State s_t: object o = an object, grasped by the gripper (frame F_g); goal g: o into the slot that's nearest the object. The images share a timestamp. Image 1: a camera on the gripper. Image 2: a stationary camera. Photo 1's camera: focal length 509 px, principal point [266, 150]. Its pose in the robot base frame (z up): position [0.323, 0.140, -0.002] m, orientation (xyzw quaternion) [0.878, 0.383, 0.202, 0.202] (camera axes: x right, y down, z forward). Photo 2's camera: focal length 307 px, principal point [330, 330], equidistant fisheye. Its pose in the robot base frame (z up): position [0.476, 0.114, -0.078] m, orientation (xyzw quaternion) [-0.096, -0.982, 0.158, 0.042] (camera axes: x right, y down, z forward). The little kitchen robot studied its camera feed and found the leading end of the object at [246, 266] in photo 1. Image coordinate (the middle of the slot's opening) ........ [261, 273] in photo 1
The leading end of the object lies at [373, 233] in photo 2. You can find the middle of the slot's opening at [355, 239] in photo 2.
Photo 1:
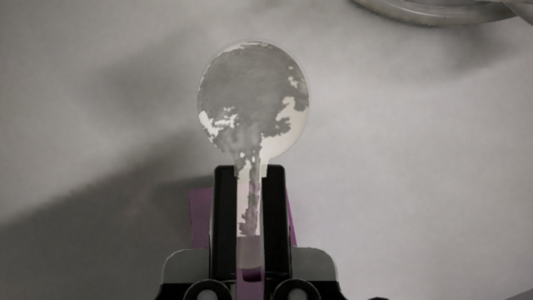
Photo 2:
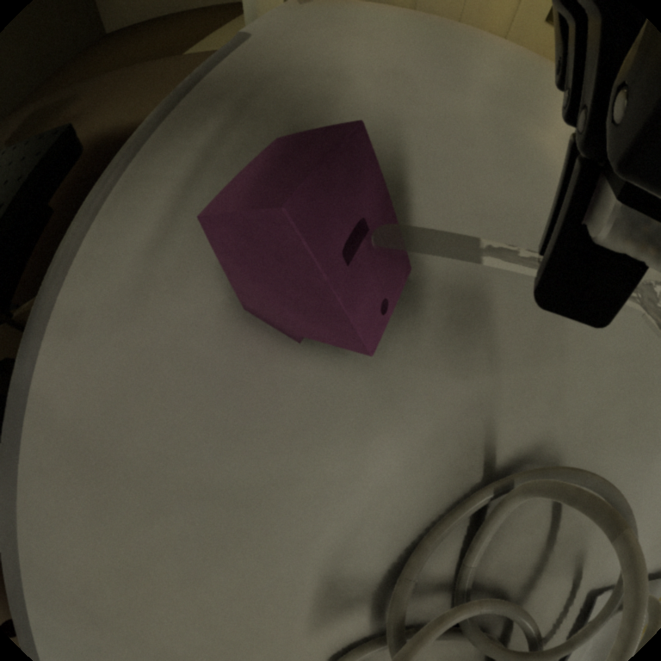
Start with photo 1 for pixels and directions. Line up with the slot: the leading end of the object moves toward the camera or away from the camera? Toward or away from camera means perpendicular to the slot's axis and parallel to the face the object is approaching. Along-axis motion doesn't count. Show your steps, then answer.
Photo 1: leading end at [246, 266], slot at [261, 273]
Photo 2: leading end at [373, 233], slot at [355, 239]
Let g be the gap along the axis, d the offset away from photo 1's camera, and s the offset to the right in photo 1
s ≈ -6.4 mm
In photo 1 it looks 1.7 mm out along the axis: 0.27 g + 0.96 d + 0.05 s = 1.7
In photo 2 it looks 5.2 mm out along the axis: 0.86 g + 0.26 d - 0.44 s = 5.2
Solving: g = 2.3 mm, d = 1.4 mm
So: Toward

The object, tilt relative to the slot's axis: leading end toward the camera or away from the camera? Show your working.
If it were straight, the object would be seen about 16° from end-on
It's seen about 23° from end-on
Its rear end leans 23 - 16 = 7° away from the camera, so its leading end points toward the camera
So: Toward

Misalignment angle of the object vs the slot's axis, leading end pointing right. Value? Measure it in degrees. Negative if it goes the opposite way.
1

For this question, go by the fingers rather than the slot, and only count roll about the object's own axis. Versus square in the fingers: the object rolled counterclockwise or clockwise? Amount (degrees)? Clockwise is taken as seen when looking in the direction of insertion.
Clockwise, 2°

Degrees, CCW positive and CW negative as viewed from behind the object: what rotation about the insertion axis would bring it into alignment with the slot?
9°
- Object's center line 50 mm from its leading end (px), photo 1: [249, 204]
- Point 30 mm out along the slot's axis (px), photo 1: [265, 249]
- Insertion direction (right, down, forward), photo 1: [-0.06, 0.49, 0.87]
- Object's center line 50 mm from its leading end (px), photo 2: [547, 273]
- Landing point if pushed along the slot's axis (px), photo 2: [366, 233]
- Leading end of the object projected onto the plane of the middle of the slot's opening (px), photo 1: [246, 268]

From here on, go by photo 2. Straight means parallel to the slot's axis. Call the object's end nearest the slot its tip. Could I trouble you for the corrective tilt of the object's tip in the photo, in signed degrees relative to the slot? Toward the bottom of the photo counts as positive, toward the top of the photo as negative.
+5°
